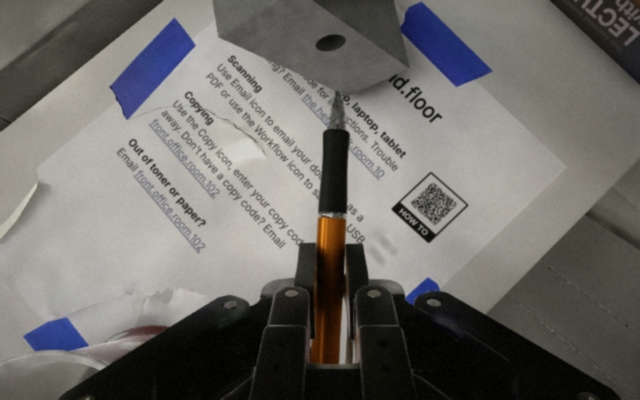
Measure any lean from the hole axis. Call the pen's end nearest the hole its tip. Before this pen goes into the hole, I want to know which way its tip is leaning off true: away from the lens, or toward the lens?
Toward the lens
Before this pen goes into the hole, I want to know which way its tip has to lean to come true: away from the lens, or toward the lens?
Away from the lens
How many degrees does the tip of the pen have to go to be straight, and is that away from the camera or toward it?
3°, away from the camera
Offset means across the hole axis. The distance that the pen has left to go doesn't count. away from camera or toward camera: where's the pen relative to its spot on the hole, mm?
toward camera, 8.6 mm
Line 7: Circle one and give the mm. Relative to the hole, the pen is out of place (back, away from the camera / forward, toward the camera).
Forward, toward the camera, 8.6 mm
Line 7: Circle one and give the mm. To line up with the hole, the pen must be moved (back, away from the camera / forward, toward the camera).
Back, away from the camera, 8.6 mm
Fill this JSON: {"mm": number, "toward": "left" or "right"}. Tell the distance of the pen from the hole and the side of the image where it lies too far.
{"mm": 1.0, "toward": "left"}
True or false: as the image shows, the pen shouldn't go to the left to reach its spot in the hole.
True
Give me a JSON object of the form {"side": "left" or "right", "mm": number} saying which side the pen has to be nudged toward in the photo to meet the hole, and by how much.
{"side": "right", "mm": 1.0}
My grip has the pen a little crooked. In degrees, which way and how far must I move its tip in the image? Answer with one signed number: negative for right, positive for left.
14°
